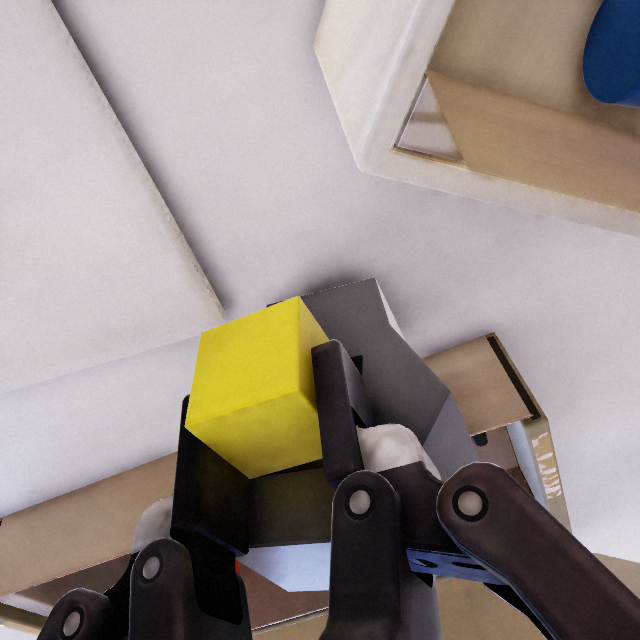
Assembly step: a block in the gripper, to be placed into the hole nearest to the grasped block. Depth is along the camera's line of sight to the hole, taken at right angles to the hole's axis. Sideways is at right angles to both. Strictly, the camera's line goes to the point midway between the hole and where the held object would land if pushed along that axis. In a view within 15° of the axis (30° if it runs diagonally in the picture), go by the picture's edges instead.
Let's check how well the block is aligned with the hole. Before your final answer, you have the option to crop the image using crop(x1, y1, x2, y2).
crop(180, 340, 400, 560)
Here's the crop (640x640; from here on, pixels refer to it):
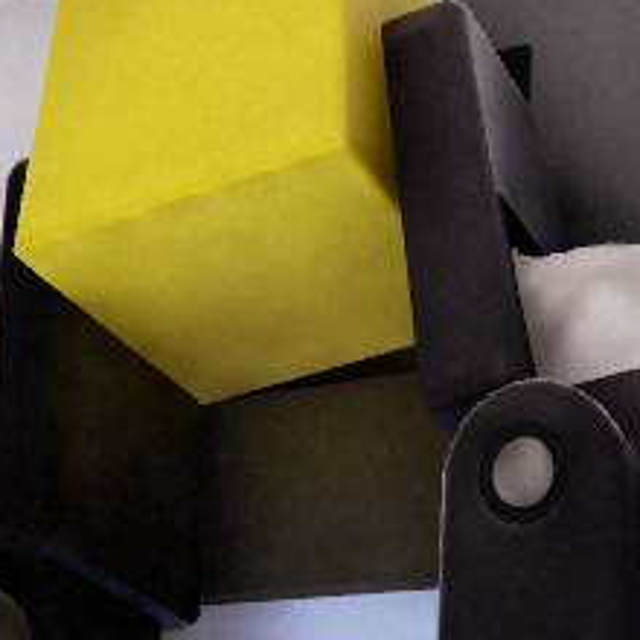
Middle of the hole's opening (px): (365, 217)
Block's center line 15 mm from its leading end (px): (269, 141)
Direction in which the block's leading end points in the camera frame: [0.42, 0.62, 0.66]
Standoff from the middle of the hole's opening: 1.0 mm
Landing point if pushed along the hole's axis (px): (348, 230)
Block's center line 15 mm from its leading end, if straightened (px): (272, 142)
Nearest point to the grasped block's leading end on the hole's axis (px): (361, 212)

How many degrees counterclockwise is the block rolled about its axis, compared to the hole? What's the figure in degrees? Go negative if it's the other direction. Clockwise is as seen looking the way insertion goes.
7

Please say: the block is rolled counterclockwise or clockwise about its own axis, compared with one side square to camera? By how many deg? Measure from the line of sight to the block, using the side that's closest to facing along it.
34° clockwise

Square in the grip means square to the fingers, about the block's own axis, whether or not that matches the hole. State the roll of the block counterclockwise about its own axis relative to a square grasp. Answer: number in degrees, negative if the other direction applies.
-5
